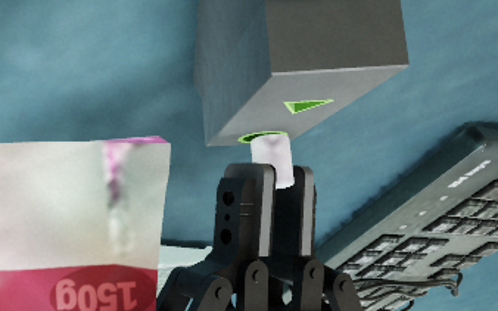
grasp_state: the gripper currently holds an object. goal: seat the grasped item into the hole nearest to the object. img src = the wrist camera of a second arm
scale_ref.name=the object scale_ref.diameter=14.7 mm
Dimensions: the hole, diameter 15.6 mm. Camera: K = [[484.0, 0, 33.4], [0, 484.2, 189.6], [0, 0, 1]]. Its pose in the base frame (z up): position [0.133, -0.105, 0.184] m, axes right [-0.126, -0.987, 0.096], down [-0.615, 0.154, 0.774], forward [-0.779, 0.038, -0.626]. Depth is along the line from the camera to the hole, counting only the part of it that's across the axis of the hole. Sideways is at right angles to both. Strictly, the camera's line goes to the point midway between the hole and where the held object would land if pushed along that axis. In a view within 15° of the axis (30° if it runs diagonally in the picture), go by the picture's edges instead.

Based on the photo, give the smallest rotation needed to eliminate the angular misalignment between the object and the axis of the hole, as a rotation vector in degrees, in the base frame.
[0, -1, 0]

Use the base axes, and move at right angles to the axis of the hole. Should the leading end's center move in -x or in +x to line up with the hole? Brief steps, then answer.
Move right ≈ -2.7 mm, along [0.28, -0.91, 0.30]
Move away from the camera ≈ 2.5 mm, along [-0.83, -0.39, -0.41]
x: -2.7 × 0.28 + 2.5 × -0.83 = -2.8 mm
So: -x

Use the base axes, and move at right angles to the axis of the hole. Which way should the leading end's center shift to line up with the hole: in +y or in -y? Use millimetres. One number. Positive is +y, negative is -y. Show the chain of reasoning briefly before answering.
Move right ≈ -2.7 mm, along [0.28, -0.91, 0.30]
Move away from the camera ≈ 2.5 mm, along [-0.83, -0.39, -0.41]
y: -2.7 × -0.91 + 2.5 × -0.39 = 1.5 mm
So: 1.5

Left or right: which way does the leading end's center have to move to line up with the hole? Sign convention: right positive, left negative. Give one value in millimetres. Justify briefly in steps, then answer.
Leading end at (269, 138), hole at (262, 137)
Gap along the axis ≈ 1.3 mm
Pushed straight in, it lands at (269, 135)
Its miss has a component of 7.0 px right
Scale that way ≈ 2.57 px/mm
Offset = 7.0 / 2.57 = 2.7 mm
So: -2.7

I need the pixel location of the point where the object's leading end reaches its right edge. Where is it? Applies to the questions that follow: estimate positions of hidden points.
(288, 135)

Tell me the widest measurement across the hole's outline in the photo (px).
40 px

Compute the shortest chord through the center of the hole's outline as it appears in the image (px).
8 px

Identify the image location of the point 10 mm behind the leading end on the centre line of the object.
(271, 160)

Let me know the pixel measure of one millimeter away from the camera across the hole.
0.5

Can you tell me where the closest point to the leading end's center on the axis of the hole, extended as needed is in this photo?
(262, 140)
